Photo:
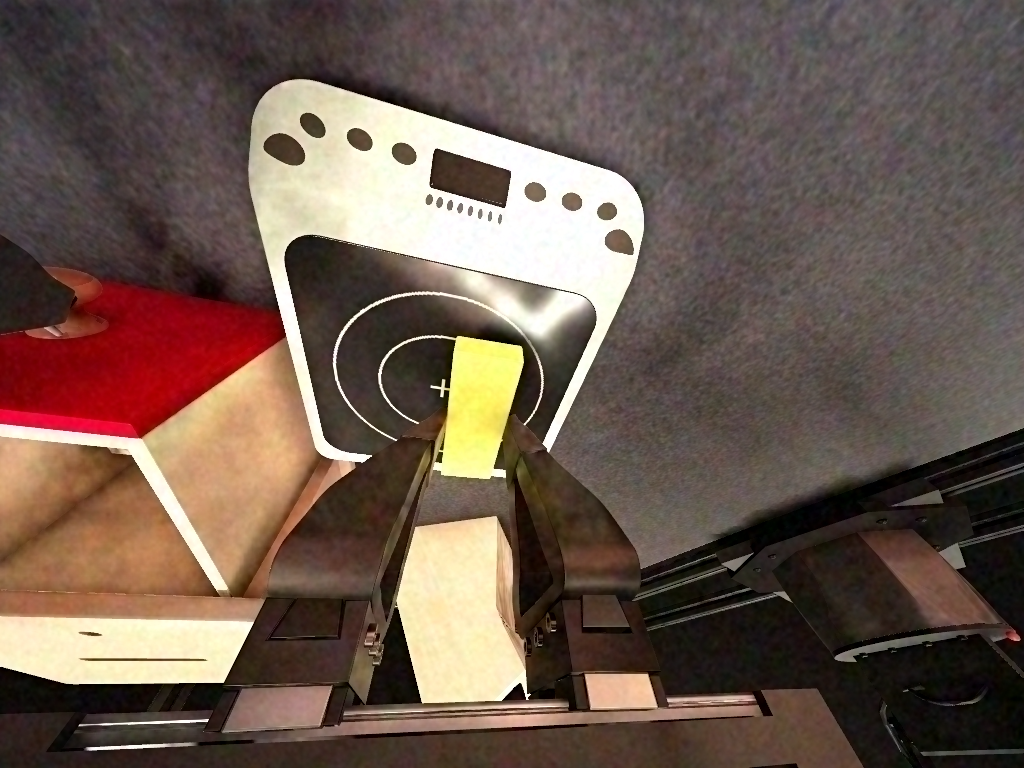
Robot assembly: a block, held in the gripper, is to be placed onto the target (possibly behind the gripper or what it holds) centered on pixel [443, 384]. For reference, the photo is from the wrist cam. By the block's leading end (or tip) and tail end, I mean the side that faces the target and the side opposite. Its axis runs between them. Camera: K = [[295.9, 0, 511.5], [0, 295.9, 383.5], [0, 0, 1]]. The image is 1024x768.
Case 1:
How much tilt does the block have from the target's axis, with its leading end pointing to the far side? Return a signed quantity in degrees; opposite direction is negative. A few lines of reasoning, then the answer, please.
Leading end at (476, 410)
10 mm back along its center line: (475, 425)
If it were straight, that would be at (475, 425)
The difference has a component of 0.4 px to the far side
At about 1.56 px/mm, that's 0.4 / 1.56 = 0.3 mm
Its tail end leans asin(0.3 / 10) = 2° that way, so its leading end points to the near side
Final answer: -2
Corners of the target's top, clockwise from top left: (247, 174), (633, 270), (533, 481), (319, 458)
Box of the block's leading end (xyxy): [443, 334, 522, 461]
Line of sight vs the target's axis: 39°
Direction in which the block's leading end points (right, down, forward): [-0.04, -0.64, 0.77]
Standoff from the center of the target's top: 14.9 mm
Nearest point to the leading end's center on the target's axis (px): (438, 404)
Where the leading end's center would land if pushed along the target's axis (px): (478, 390)
